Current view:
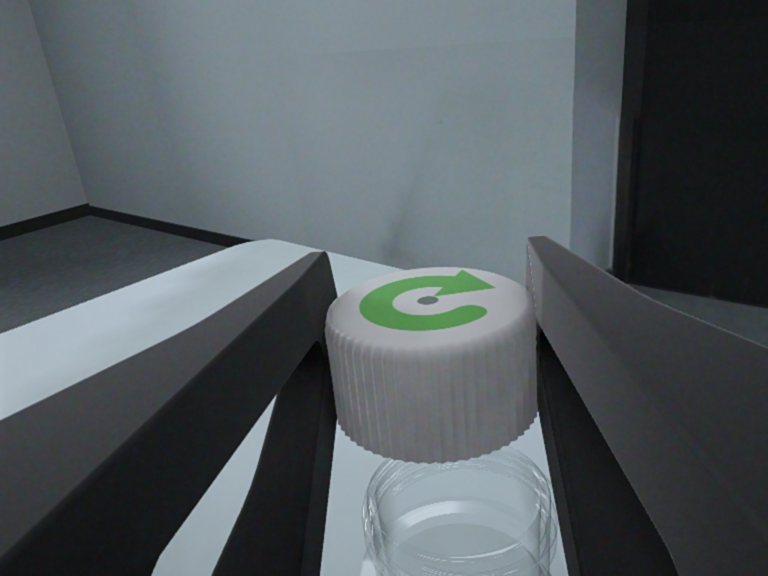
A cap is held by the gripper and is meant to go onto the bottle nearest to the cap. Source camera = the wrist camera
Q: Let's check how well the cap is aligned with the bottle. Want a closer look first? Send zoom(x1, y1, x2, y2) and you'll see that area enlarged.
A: zoom(270, 196, 650, 576)
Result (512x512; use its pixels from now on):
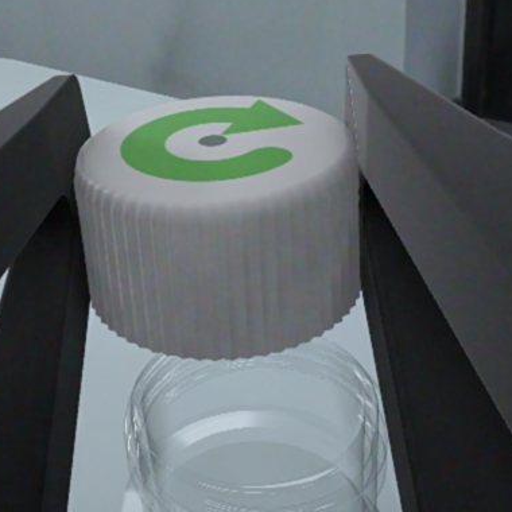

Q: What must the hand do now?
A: Shift the cap 2 mm right and 9 mm to the near side. Then slide it straight on.

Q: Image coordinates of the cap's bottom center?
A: (223, 274)

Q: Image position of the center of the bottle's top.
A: (251, 394)

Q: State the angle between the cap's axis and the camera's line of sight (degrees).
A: 58°

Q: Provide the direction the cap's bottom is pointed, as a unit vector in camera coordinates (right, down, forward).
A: [0.10, 0.93, 0.36]

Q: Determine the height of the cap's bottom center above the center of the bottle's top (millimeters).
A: 10 mm

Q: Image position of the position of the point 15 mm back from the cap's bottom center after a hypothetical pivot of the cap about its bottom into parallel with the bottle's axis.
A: (215, 159)

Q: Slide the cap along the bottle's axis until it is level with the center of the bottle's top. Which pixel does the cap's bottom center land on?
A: (228, 345)

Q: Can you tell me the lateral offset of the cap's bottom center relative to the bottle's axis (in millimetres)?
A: 9 mm

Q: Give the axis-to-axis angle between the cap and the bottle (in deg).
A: 2°
